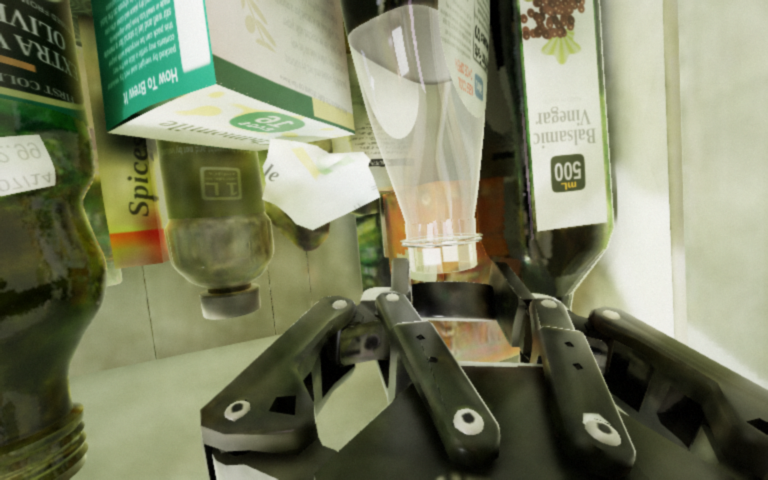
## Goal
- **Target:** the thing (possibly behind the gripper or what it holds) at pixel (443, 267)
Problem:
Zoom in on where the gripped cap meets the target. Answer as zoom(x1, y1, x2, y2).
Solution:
zoom(410, 210, 550, 350)
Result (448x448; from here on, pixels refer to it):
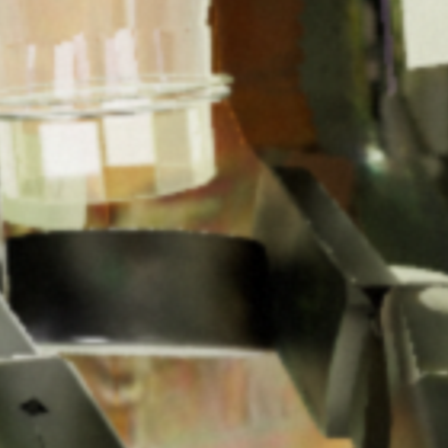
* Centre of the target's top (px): (106, 183)
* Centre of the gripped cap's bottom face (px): (128, 244)
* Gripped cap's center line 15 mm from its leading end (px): (131, 350)
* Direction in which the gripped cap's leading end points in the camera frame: [0.02, -0.97, 0.25]
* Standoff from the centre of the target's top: 6.8 mm
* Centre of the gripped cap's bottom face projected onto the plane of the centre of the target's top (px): (124, 198)
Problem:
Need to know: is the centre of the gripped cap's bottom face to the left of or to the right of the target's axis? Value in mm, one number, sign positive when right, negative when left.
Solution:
2.6
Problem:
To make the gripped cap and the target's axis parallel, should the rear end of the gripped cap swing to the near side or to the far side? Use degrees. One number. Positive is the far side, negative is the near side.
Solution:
20
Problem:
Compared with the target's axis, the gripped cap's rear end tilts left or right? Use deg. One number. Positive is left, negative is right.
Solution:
3
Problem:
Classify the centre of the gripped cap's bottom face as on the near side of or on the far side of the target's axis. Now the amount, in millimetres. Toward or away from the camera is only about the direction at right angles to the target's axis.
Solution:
Can't tell exactly from this view: probably between 24.0 mm to the near side and 11.0 mm to the near side. A closer look or another angle would help.
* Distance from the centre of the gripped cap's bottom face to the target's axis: 14.2 mm
